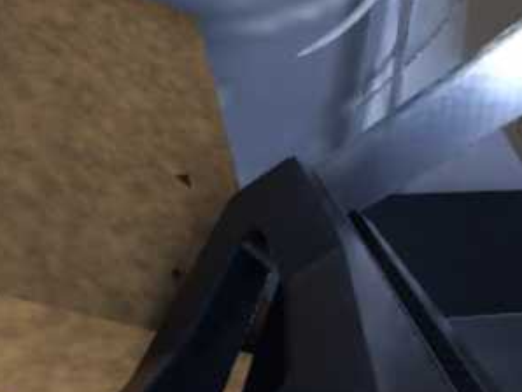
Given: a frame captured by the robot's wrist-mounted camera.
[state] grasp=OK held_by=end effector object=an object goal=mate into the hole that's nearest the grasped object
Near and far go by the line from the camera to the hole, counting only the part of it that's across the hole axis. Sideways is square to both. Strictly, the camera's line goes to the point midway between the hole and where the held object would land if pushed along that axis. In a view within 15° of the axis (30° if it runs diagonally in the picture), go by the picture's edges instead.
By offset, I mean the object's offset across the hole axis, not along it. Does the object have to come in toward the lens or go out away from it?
in
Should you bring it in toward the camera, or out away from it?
In toward the camera
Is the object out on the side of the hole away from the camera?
Yes
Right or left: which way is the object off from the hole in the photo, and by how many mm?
Left, 1.4 mm
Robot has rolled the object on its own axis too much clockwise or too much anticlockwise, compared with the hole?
clockwise
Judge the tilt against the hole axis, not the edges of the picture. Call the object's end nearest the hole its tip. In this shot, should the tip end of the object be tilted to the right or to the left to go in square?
It should be tilted to the right.
